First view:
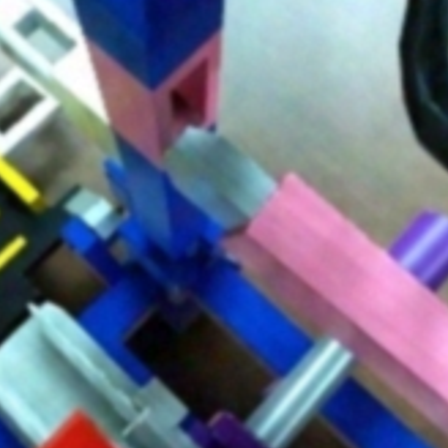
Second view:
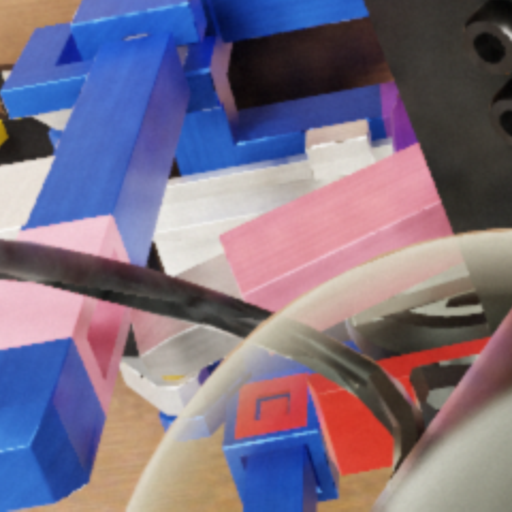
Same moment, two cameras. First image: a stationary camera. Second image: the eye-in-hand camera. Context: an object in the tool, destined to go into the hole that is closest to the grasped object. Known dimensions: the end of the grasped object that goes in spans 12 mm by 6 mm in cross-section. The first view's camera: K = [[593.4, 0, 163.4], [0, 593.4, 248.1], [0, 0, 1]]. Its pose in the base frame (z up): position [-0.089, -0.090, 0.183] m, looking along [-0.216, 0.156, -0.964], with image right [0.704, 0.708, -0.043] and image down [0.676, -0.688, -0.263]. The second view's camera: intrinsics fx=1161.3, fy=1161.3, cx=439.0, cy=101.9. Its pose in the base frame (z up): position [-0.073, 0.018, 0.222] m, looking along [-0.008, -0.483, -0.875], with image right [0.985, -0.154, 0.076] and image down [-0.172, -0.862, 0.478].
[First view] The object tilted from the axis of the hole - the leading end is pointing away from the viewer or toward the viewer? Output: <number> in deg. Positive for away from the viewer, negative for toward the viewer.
-18
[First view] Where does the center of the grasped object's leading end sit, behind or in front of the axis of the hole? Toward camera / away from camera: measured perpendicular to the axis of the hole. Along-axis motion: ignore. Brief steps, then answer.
The first view: leading end at (173, 143), hole at (189, 107)
The second view: leading end at (139, 344), hole at (108, 311)
Let g be the gap along the axis, d the offset away from the first view's camera, and s the offset downward in the first view
s ≈ 4.9 mm
In the first view it looks 1.3 mm out along the axis: 0.94 g + 0.33 d - 0.01 s = 1.3
In the second view it looks 4.4 mm across the axis (down is positive): -0.83 d + 0.56 s = 4.4
Solving: g = 2.1 mm, d = -2.0 mm
Answer: In front
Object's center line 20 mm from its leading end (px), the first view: (287, 240)
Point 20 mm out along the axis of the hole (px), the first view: (303, 204)
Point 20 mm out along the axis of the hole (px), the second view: (275, 280)
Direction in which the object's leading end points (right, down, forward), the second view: [-0.89, 0.41, -0.19]
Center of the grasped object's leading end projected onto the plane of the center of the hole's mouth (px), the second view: (121, 347)
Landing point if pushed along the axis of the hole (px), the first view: (161, 133)
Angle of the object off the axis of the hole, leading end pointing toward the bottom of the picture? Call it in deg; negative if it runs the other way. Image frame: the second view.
+15
